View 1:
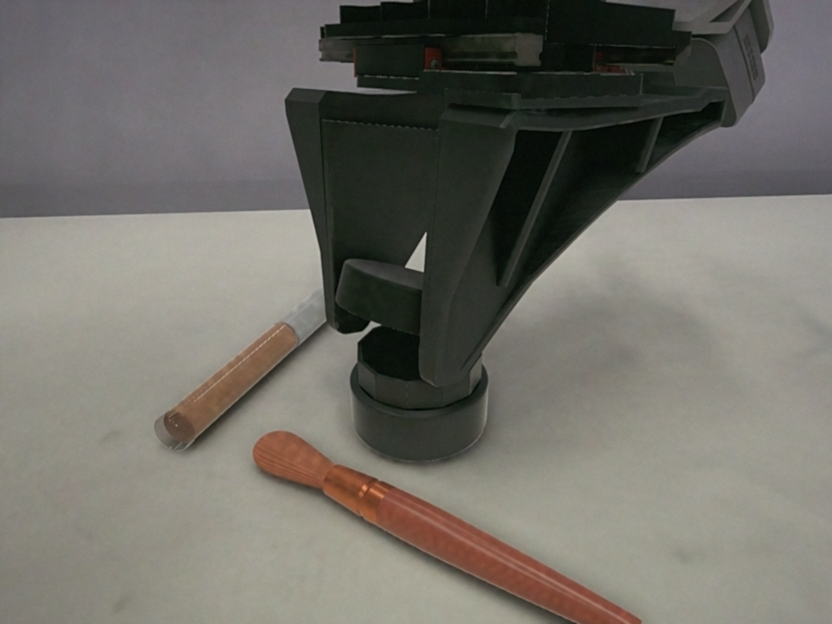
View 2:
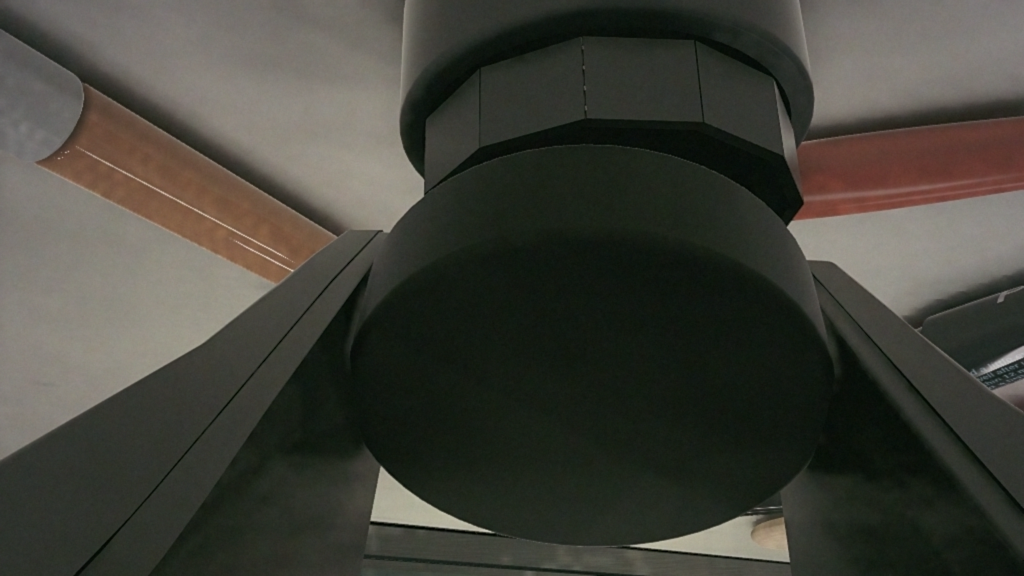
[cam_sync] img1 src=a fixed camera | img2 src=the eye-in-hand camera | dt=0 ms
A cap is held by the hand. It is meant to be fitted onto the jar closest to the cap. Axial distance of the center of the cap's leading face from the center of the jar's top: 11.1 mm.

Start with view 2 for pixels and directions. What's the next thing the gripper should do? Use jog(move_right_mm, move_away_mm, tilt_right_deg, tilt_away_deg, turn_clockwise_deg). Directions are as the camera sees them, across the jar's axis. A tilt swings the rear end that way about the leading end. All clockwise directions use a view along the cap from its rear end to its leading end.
jog(2.9, -2.0, 2, 23, 0)
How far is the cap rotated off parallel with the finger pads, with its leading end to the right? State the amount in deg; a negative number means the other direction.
0
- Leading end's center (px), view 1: x=407, y=317
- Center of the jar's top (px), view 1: x=418, y=348
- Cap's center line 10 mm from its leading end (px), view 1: x=415, y=287
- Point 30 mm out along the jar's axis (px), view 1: x=418, y=264
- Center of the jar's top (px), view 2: x=608, y=223
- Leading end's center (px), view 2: x=586, y=324
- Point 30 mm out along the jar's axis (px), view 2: x=624, y=497
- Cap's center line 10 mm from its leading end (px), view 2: x=585, y=396
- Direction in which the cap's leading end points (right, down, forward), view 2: [0.07, -0.69, 0.72]
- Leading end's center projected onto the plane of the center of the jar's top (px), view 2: x=582, y=232
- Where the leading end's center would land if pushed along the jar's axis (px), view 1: x=408, y=347
